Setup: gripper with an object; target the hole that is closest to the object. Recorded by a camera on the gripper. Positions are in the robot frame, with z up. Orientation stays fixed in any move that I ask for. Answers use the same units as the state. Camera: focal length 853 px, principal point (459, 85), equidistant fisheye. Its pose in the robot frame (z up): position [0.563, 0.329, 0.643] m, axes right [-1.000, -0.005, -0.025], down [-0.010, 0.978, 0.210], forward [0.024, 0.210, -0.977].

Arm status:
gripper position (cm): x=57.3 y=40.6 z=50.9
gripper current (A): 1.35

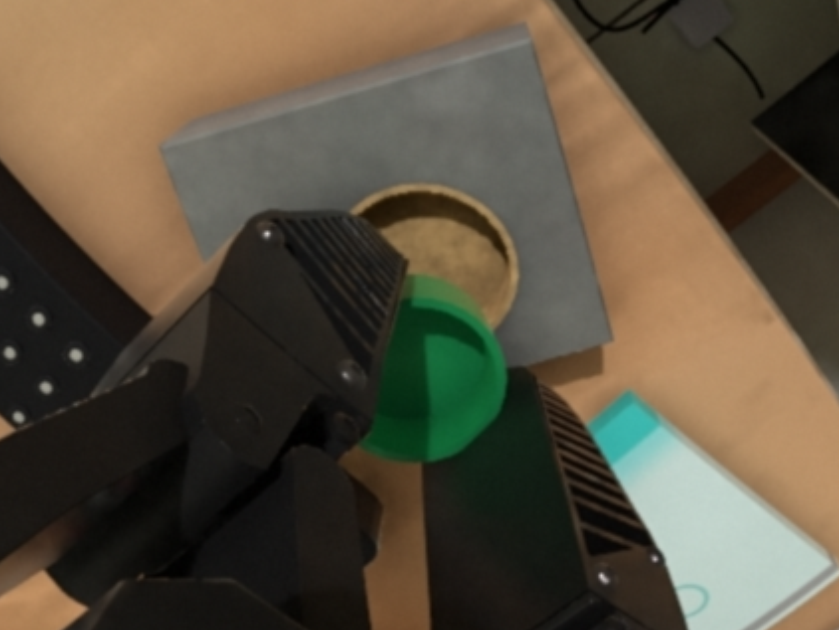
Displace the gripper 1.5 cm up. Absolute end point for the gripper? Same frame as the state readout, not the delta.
x=57.3 y=40.6 z=52.4

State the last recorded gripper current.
1.35 A

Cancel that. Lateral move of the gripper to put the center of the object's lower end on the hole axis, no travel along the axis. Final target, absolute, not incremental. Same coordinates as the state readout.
x=57.1 y=39.4 z=50.9
